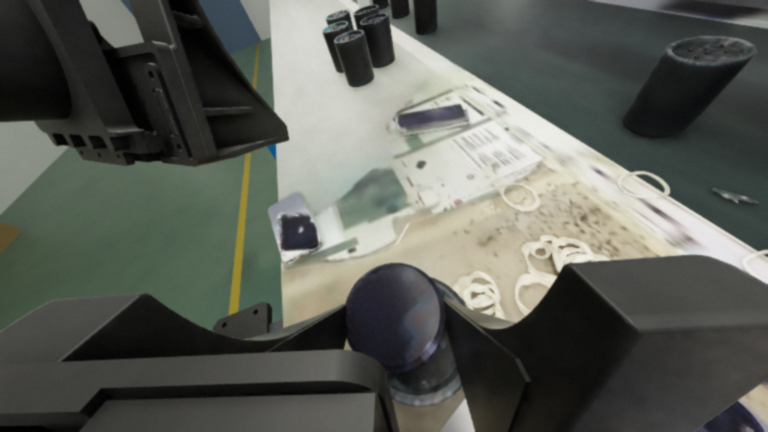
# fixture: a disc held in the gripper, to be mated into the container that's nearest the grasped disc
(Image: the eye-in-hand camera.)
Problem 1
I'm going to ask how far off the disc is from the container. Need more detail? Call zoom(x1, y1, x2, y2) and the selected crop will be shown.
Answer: zoom(250, 172, 510, 432)
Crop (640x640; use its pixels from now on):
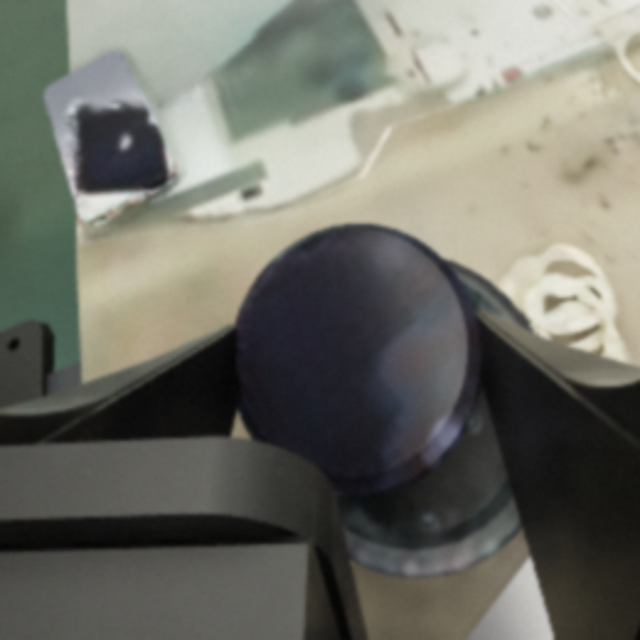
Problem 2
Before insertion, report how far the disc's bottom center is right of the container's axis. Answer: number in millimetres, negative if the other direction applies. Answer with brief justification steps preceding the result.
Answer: Bottom at (358, 352), container at (402, 390)
Gap along the axis ≈ 8.6 mm
Pushed straight in, it lands at (364, 361)
Its miss has a component of 36.0 px left
Scale that way ≈ 3.95 px/mm
Offset = 36.0 / 3.95 = 9.1 mm
=> -9.1
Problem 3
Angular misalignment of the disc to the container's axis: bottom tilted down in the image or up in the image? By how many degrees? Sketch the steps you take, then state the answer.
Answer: Bottom at (358, 352)
10 mm back along its center line: (350, 342)
If it were straight, that would be at (350, 341)
The difference has a component of 0.7 px down in the image
At about 4.51 px/mm, that's 0.7 / 4.51 = 0.2 mm
Its top leans asin(0.2 / 10) = 1° that way, so its bottom points up in the image
=> 1° up
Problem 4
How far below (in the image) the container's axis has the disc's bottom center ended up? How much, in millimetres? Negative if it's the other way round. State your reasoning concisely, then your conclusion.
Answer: Bottom at (358, 352), container at (402, 390)
Gap along the axis ≈ 8.6 mm
Pushed straight in, it lands at (364, 361)
Its miss has a component of 30.5 px up in the image
Scale that way ≈ 4.29 px/mm
Offset = 30.5 / 4.29 = 7.1 mm
=> -7.1
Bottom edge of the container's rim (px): (413, 549)
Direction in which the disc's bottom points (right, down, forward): [0.23, 0.57, 0.79]
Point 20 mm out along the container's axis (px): (391, 371)
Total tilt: 1°
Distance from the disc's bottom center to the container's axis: 11.6 mm
